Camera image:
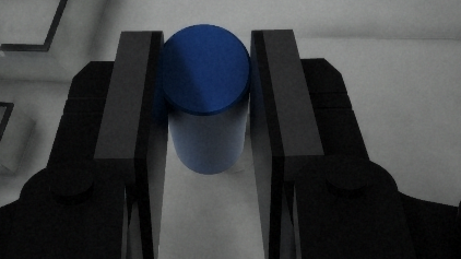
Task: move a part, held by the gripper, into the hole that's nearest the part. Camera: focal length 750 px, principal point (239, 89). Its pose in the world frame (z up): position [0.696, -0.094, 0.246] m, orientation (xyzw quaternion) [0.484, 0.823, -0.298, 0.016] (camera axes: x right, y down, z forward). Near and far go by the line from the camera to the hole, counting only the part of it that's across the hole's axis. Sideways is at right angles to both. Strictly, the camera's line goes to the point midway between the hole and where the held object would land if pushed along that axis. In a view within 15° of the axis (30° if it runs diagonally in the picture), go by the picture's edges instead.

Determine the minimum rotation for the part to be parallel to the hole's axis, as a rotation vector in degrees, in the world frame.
[23, 0, 0]
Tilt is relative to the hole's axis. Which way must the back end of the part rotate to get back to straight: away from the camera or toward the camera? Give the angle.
Away from the camera, 22°
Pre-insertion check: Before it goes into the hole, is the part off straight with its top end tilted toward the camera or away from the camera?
Its top end is tilted 22° toward the camera.
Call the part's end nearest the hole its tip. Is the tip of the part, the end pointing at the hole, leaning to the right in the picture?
No
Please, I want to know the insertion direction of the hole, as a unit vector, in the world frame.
[0.00, 0.00, -1.00]
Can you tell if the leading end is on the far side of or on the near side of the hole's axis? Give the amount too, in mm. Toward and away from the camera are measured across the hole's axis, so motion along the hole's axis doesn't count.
Near side, 7.6 mm
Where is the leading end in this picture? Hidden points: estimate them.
(209, 140)
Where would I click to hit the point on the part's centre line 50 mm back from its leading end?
(205, 69)
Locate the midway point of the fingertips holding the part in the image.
(208, 100)
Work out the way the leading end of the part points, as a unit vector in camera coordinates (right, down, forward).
[-0.03, 0.30, 0.95]
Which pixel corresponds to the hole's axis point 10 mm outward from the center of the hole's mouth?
(220, 124)
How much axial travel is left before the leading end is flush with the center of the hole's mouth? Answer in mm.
19.1 mm
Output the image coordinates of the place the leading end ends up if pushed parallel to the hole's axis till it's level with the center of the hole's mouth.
(235, 172)
